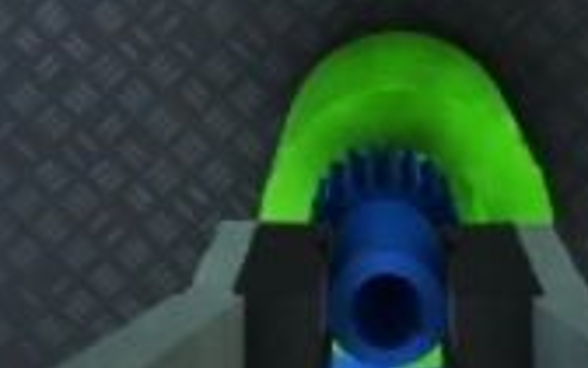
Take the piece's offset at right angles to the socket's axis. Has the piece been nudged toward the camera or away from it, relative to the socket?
Toward it
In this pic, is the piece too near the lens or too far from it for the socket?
Too near
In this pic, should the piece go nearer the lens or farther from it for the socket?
Farther
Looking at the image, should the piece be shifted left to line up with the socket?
No
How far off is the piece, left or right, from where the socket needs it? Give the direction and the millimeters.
3.3 mm left
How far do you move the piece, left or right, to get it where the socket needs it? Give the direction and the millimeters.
3.3 mm right
